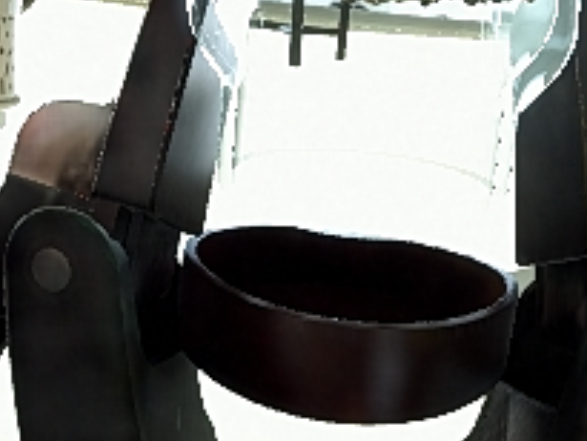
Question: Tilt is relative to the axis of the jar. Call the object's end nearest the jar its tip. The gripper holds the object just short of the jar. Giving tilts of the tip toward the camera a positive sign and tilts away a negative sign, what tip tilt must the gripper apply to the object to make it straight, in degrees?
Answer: +10°
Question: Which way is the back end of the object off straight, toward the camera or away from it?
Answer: Toward the camera, by 10°.
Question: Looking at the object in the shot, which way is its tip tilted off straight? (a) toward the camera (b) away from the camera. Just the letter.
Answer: b
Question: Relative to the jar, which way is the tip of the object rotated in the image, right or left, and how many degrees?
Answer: Right, 2 degrees
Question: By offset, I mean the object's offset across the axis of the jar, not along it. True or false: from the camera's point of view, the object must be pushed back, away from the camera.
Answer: True
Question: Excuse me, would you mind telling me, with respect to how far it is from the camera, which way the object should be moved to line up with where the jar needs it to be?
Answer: Farther from the camera
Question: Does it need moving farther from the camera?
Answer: Yes.
